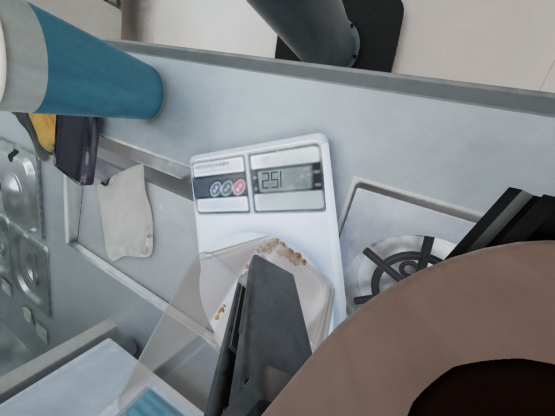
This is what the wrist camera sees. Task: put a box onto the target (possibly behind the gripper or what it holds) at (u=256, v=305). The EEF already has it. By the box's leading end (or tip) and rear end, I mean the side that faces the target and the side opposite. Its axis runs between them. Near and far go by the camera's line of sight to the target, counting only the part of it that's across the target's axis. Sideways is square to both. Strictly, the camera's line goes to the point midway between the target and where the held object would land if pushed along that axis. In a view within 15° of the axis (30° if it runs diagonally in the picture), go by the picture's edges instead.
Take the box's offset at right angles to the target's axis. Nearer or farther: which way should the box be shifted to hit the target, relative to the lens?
Farther
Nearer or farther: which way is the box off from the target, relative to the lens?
Nearer
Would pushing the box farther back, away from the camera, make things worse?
No
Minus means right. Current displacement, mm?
-9 mm
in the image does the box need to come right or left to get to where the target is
left
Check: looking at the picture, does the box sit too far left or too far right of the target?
Too far right
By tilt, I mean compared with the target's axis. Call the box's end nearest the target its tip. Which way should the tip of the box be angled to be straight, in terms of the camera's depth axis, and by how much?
Toward the camera, 6.3°
